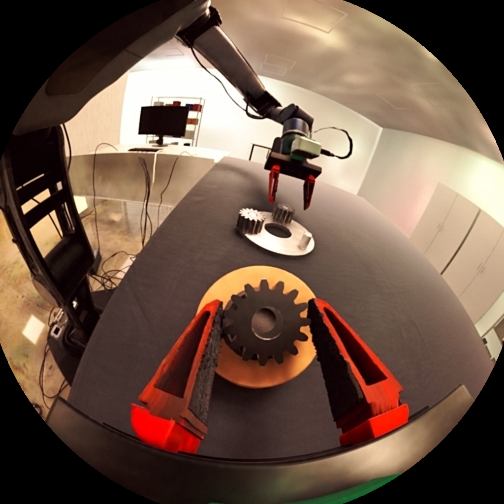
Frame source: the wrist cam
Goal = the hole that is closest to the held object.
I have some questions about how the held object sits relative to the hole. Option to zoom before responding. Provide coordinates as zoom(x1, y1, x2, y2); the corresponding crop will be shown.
zoom(200, 260, 360, 420)
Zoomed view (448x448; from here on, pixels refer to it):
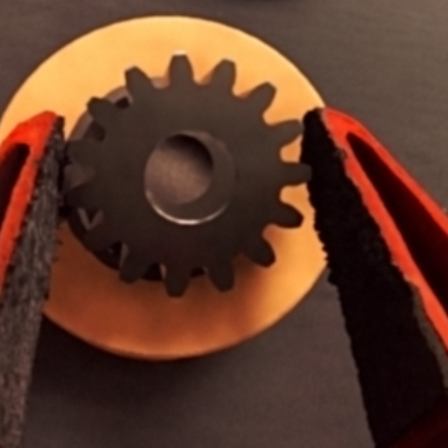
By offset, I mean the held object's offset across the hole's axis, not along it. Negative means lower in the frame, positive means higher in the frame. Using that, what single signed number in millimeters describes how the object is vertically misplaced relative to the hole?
-1.0 mm
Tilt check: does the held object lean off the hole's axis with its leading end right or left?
Left
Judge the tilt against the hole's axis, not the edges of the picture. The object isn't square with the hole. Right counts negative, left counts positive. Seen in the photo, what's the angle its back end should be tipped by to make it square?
4°
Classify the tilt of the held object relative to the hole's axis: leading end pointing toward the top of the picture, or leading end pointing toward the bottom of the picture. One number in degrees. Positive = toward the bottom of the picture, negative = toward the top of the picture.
-18
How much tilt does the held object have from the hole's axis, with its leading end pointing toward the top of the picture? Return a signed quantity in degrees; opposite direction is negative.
18
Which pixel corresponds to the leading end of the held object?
(178, 168)
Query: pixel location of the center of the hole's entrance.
(164, 173)
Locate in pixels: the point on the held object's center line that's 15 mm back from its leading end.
(184, 173)
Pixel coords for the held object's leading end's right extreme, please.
(275, 163)
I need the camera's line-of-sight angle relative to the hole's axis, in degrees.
14
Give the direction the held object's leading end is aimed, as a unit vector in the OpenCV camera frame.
[-0.02, 0.31, 0.95]
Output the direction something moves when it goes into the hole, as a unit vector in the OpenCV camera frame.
[0.05, 0.58, 0.81]
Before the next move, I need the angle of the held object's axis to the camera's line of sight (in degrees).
6
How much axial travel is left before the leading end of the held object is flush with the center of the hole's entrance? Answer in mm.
Unclear when looking along the axis: roughly 4 to 17 mm. A look from the side would settle it.
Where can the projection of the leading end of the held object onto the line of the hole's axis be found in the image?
(164, 164)
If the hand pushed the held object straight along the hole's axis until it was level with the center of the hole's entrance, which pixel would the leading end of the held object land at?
(177, 177)
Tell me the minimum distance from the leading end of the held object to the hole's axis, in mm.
3.1
